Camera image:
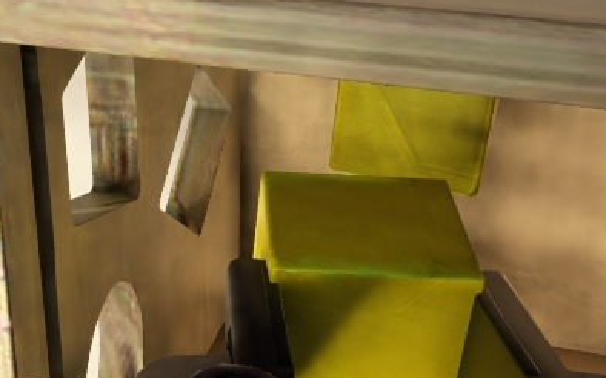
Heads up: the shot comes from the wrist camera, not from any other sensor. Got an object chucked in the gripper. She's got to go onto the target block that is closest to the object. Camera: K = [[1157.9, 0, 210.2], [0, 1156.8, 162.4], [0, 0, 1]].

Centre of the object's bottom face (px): [343, 250]
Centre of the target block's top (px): [410, 118]
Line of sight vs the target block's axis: 25 deg
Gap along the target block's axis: 39 mm
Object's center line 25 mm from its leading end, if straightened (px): [308, 336]
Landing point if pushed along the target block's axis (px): [386, 149]
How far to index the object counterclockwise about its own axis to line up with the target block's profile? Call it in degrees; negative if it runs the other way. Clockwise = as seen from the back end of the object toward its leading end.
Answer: +1
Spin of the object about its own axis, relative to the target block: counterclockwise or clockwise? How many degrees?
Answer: Clockwise, 1 deg
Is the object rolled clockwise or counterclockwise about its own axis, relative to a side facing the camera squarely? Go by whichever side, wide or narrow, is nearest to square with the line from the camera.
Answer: Clockwise
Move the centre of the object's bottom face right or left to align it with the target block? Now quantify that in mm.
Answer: Right, 2 mm
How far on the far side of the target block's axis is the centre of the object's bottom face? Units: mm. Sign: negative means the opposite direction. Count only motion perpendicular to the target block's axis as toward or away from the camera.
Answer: +8
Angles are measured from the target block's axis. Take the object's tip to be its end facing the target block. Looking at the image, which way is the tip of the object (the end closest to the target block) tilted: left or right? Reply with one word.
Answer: left
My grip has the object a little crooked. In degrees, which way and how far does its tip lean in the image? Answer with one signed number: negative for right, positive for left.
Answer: 18°
